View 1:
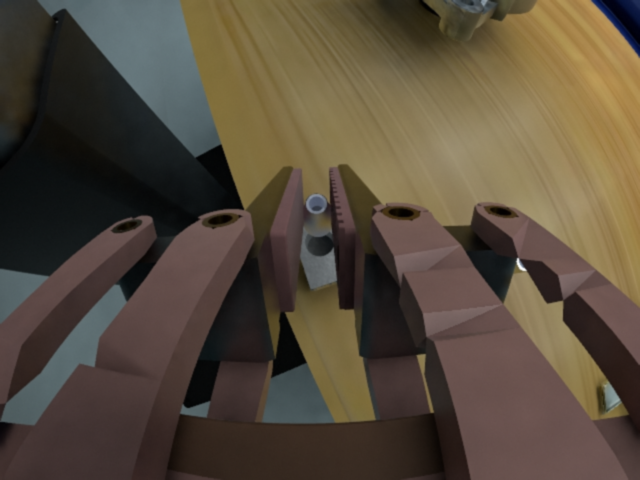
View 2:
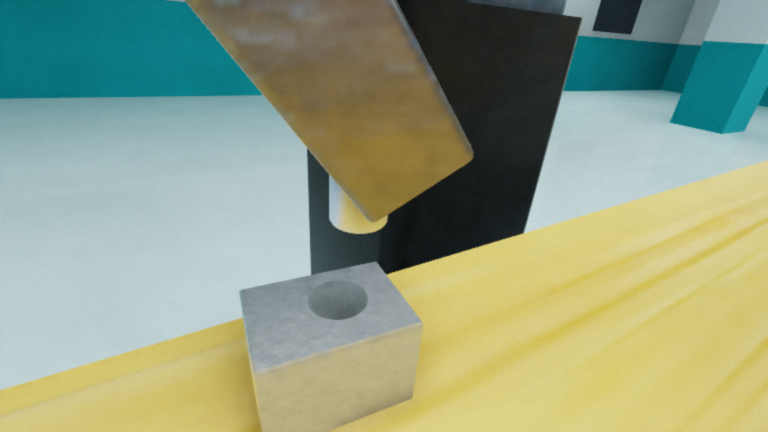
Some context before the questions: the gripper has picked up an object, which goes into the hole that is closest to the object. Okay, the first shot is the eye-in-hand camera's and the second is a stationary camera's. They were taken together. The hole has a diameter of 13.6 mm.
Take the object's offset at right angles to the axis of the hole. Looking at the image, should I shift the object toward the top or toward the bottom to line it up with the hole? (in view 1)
Shift it toward the bottom of the image.
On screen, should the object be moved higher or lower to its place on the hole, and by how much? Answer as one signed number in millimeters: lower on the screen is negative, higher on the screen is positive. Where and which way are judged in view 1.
-4 mm
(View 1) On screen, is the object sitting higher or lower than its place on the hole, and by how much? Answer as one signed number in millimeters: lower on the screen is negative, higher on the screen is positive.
+4 mm
